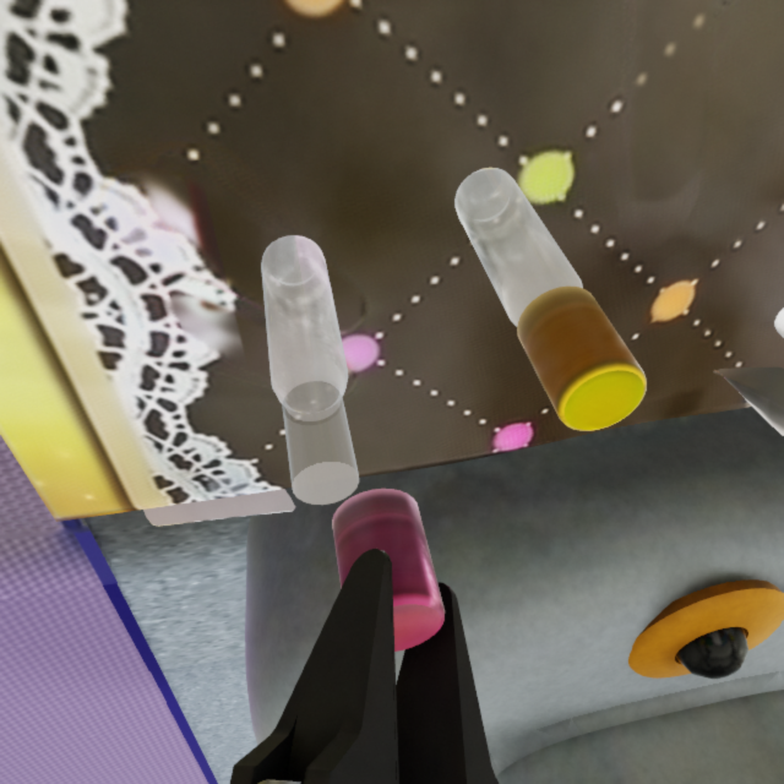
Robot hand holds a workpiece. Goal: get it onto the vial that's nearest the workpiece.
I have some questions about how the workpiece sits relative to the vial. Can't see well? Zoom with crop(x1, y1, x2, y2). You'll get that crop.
crop(220, 380, 470, 630)
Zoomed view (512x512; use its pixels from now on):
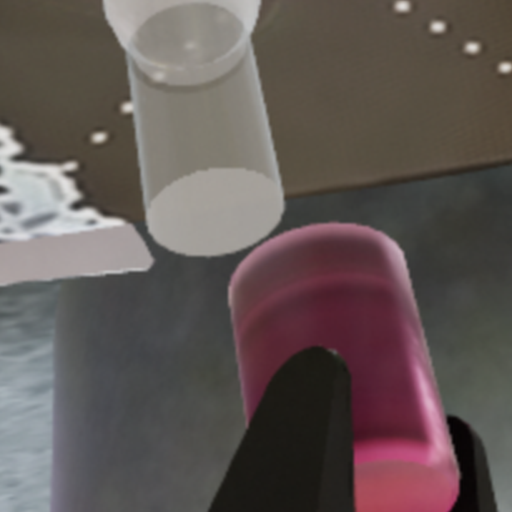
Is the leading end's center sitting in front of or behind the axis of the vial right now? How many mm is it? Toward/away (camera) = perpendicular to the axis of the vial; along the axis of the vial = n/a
9.1 mm behind
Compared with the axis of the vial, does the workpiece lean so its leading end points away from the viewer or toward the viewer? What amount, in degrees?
2° away
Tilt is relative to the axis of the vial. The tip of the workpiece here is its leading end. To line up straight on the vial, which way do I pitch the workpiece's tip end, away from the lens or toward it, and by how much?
Toward the lens, 2°
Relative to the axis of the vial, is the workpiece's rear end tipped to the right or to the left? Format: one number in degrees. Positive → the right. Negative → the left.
-1
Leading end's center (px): (317, 282)
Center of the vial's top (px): (215, 213)
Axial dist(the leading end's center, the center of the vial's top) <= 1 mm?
No
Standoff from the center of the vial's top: 3.2 mm
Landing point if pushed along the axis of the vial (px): (311, 254)
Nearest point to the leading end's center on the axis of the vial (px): (220, 241)
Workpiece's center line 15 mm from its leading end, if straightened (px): (349, 423)
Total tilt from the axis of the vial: 2°
